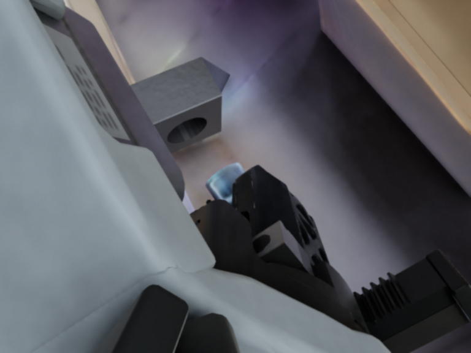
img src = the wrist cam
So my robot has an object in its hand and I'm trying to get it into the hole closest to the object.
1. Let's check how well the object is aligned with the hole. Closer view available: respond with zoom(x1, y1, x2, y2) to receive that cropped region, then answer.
zoom(140, 60, 270, 190)
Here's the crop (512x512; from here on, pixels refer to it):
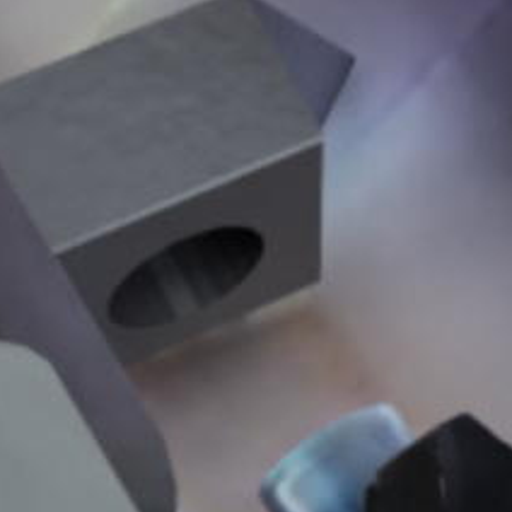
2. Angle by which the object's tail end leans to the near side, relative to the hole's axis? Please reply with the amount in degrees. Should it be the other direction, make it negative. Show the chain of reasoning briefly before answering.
If it were straight, the object would be seen about 73° from end-on
It's seen about 73° from end-on
Its tail end leans 73 - 73 = 0°
So: 0
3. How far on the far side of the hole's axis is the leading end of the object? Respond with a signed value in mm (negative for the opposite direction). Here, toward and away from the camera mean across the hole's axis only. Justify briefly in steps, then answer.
Leading end at (326, 453), hole at (186, 278)
Gap along the axis ≈ 25.7 mm
Pushed straight in, it lands at (224, 258)
Its miss has a component of 0.8 px to the near side
Scale that way ≈ 3.84 px/mm
Offset = 0.8 / 3.84 = 0.2 mm
So: -0.2
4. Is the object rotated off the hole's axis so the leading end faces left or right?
Left
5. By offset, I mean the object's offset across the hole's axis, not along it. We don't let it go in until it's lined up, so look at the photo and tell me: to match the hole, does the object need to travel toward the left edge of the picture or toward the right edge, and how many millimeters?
Toward the left edge, 4.8 mm
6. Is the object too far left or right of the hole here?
right
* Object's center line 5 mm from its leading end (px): (352, 490)
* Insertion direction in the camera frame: [-0.45, -0.85, 0.28]
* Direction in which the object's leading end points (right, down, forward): [-0.56, -0.78, 0.28]
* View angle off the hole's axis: 65°
